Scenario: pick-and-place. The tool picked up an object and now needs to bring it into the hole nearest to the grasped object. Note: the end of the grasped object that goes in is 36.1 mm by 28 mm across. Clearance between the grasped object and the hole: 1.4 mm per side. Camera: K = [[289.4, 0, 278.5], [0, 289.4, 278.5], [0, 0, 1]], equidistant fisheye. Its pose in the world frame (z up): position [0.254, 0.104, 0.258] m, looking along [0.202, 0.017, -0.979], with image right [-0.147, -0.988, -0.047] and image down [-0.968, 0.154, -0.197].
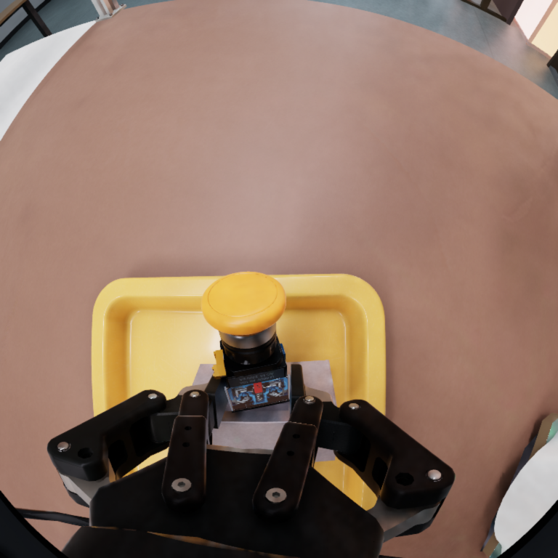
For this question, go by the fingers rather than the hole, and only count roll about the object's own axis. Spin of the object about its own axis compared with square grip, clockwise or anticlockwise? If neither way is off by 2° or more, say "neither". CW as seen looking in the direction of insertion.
Anticlockwise

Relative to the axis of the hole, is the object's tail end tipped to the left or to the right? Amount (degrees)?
0°

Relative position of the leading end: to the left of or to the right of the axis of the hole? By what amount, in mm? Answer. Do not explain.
0.1 mm right

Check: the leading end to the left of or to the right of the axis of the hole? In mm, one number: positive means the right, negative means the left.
+0.1

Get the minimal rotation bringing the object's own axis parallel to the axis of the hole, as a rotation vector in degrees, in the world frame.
[0, 13, 2]

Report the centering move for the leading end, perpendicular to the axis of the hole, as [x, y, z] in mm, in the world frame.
[-0.2, 0.0, 0.3]

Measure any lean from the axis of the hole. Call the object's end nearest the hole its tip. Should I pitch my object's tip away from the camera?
No.

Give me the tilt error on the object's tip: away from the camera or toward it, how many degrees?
Away from the camera, 13°

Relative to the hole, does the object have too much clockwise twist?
No.

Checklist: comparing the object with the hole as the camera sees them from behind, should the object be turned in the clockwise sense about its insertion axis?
Yes

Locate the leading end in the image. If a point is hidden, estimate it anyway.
(257, 389)

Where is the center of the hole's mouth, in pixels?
(258, 393)

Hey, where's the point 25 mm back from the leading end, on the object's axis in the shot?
(253, 365)

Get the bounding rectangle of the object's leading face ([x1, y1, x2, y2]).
[226, 366, 291, 413]

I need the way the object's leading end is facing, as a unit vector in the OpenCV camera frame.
[0.04, 0.82, 0.58]

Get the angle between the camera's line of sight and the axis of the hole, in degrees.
45

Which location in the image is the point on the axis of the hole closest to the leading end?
(257, 389)

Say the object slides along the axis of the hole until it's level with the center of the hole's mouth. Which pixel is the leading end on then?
(258, 392)
